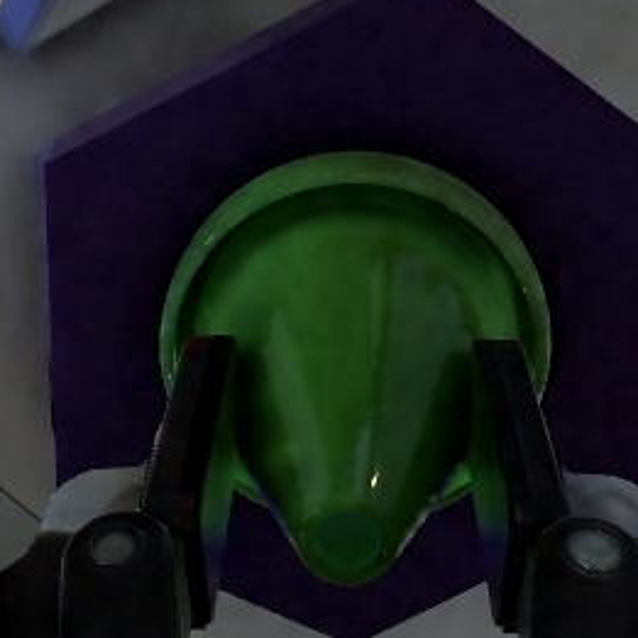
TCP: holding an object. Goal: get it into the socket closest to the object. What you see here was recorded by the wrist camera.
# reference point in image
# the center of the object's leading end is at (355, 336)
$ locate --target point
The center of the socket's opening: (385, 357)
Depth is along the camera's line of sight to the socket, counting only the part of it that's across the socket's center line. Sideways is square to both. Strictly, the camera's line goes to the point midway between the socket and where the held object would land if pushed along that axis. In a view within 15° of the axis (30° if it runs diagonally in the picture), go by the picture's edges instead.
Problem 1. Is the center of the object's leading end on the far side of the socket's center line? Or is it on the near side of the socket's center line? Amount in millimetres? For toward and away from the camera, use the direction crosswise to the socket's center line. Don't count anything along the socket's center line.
Near side, 12 mm

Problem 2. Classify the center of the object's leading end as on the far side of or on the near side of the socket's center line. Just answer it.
Near side

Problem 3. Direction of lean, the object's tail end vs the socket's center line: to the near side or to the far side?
Near side

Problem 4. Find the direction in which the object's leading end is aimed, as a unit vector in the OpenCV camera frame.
[0.04, -0.30, 0.95]

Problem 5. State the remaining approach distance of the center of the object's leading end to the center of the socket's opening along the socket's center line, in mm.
9 mm

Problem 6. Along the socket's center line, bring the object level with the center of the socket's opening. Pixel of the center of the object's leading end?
(346, 315)
